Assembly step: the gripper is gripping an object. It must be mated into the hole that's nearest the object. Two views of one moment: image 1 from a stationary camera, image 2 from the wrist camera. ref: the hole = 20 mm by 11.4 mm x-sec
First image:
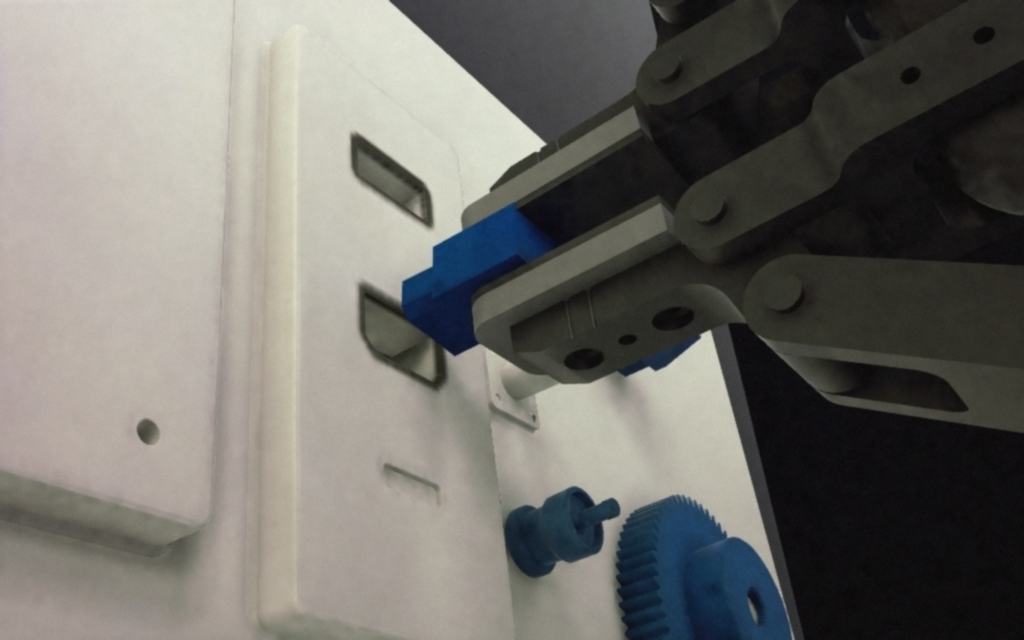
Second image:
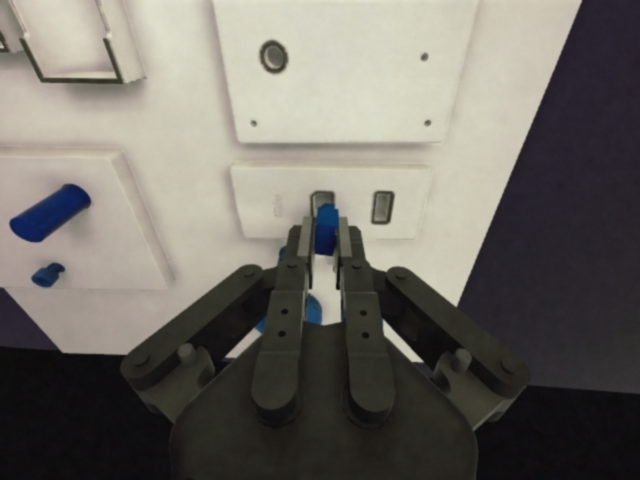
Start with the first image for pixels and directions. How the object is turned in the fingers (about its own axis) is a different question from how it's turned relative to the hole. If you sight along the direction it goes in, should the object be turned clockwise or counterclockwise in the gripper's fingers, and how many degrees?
Counterclockwise, 7.6 degrees

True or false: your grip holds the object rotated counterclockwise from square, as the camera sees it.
False

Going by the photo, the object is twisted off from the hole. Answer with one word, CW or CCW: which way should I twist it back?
CCW

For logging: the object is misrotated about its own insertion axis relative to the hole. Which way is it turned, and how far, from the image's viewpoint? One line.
clockwise 8.4 degrees
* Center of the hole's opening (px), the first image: [404, 339]
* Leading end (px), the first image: [432, 322]
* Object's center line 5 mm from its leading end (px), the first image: [454, 310]
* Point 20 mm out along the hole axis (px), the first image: [493, 292]
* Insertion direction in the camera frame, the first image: [-0.80, 0.40, 0.44]
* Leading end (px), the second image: [326, 214]
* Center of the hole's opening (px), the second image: [322, 207]
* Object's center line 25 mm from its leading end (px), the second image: [325, 239]
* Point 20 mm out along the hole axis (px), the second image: [321, 225]
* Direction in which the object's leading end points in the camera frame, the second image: [0.04, -0.61, 0.79]
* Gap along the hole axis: 4.8 mm
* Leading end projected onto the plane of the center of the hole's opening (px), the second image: [326, 210]
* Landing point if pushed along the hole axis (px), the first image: [411, 333]
